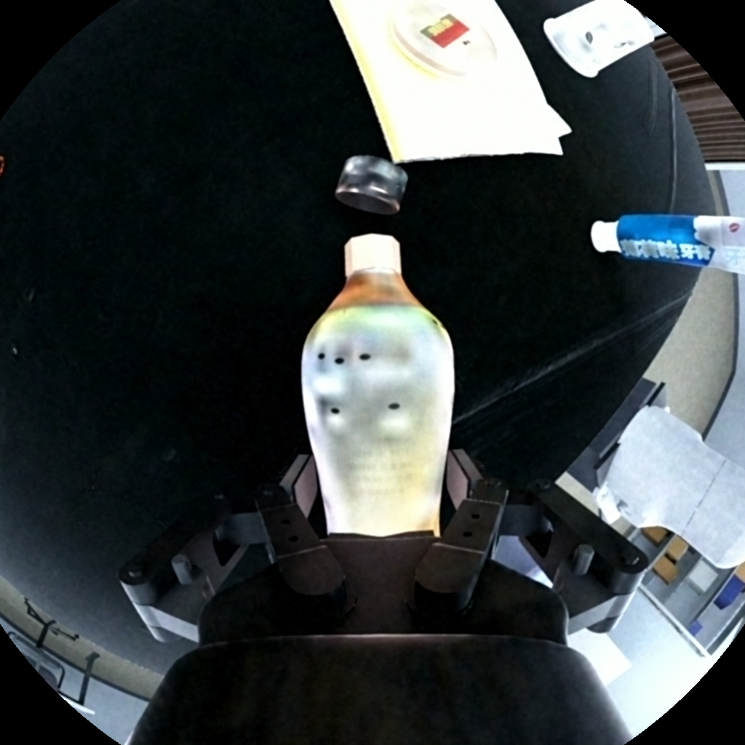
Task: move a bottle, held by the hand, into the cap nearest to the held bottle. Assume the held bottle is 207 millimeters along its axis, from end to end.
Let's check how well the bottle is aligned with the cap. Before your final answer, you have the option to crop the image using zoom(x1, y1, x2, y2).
zoom(210, 140, 520, 450)
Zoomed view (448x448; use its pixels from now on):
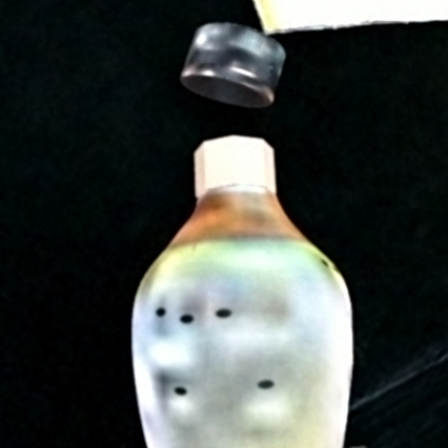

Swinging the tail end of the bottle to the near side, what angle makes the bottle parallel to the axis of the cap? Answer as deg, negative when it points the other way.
-14

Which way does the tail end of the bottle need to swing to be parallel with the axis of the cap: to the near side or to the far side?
far side

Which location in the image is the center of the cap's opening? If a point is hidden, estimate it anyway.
(226,91)

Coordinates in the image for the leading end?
(233,150)

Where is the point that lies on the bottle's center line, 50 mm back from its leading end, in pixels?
(240,302)

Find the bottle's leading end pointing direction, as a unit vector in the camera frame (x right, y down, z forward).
[-0.04, -1.00, -0.06]

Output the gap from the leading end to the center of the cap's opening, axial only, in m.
0.019 m

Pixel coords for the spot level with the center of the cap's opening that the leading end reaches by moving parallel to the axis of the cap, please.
(249,97)
